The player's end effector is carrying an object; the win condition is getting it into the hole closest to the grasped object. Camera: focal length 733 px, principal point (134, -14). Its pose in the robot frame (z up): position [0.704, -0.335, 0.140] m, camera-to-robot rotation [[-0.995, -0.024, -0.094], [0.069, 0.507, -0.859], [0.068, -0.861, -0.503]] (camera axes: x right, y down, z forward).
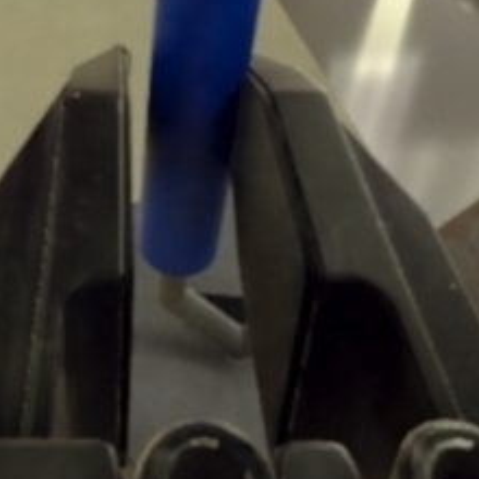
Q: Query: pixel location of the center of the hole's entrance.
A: (247, 315)
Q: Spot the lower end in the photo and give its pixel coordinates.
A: (237, 351)
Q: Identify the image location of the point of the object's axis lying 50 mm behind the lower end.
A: (280, 156)
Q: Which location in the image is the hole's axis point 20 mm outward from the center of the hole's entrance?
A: (263, 245)
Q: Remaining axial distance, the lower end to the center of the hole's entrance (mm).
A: 3 mm
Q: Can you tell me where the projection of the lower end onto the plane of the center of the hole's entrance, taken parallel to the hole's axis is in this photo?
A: (234, 362)
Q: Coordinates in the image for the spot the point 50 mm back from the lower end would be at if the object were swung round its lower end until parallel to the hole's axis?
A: (284, 140)
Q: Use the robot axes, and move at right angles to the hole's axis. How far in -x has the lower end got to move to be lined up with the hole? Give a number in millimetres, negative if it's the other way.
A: 4
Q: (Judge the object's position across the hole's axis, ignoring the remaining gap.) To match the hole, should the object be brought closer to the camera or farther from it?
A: Farther
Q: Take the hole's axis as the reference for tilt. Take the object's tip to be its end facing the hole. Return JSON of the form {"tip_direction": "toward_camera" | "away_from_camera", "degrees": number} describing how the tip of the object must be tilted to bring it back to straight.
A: {"tip_direction": "toward_camera", "degrees": 3.8}
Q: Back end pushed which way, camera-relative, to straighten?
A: Away from the camera.
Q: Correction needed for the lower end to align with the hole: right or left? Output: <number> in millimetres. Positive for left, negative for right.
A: 0
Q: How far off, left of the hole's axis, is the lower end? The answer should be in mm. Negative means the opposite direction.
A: 0
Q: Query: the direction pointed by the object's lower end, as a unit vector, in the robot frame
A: [-0.03, -0.06, -1.00]
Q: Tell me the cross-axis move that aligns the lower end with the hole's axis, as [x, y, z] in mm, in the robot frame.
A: [-4.3, -9.4, 0.0]
